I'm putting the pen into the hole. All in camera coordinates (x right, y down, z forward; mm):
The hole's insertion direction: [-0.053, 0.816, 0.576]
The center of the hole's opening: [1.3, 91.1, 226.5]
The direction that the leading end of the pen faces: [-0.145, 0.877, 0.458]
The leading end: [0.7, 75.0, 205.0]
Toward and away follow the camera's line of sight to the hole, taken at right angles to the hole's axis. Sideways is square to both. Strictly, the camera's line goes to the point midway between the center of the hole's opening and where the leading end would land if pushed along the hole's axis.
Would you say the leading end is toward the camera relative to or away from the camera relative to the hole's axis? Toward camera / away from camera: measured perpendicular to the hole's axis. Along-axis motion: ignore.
Toward
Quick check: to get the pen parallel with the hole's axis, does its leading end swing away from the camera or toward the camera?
Away
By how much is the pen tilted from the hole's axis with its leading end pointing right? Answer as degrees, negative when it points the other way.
-5
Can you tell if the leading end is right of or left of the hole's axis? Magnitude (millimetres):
Left, 1 mm
